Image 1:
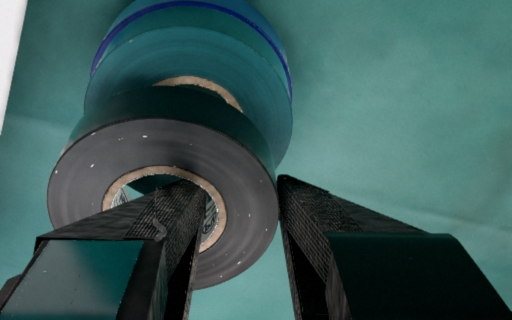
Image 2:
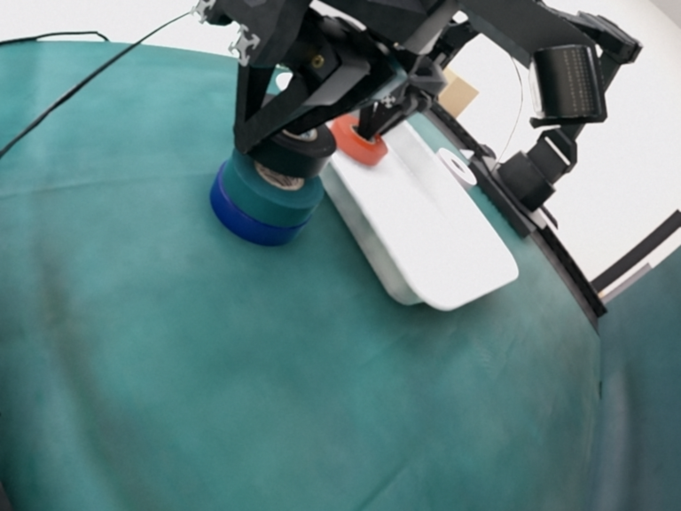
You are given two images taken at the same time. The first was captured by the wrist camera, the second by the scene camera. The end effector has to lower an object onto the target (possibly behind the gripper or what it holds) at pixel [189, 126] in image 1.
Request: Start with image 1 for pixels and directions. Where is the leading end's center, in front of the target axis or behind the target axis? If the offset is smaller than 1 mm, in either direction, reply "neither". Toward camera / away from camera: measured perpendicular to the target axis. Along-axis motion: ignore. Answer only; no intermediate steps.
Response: Behind
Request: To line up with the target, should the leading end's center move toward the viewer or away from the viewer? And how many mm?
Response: Toward, 14.5 mm
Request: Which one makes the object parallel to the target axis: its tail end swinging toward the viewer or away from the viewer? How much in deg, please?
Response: 0 deg
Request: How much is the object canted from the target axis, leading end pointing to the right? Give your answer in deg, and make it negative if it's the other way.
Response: -1
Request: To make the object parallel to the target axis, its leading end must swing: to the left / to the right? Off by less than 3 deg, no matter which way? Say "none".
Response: none
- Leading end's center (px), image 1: (171, 179)
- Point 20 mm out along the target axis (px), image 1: (184, 161)
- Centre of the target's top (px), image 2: (280, 169)
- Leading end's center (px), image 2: (279, 143)
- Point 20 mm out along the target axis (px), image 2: (293, 147)
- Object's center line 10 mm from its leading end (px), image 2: (286, 132)
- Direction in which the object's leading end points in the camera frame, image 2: [-0.54, 0.58, 0.62]
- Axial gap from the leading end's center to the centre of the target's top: 11.2 mm
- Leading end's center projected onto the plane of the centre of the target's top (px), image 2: (272, 155)
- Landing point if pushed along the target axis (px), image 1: (174, 159)
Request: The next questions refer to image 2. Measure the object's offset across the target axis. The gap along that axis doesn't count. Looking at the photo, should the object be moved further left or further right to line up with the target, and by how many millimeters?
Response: Further right, 9.7 mm
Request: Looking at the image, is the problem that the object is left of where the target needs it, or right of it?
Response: It's left of it.
